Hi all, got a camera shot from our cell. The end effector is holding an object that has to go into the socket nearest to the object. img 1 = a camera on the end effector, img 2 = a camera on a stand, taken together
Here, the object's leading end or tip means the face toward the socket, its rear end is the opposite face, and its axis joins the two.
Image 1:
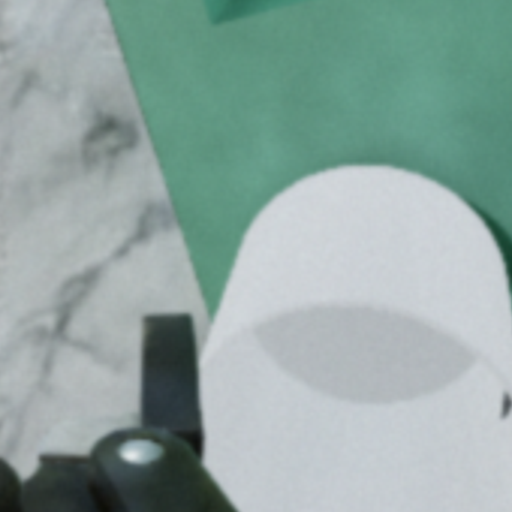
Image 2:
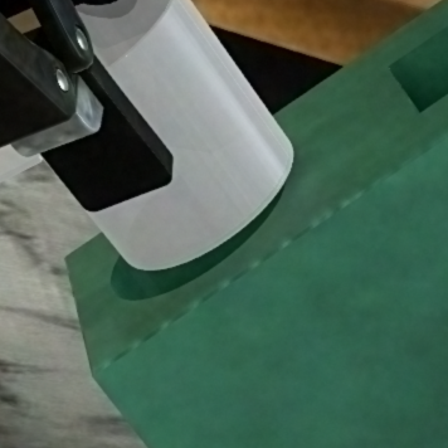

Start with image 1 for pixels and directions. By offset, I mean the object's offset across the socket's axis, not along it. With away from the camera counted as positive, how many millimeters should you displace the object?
4 mm

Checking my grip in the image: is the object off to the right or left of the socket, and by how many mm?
Left, 4 mm

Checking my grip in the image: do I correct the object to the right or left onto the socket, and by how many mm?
Right, 4 mm
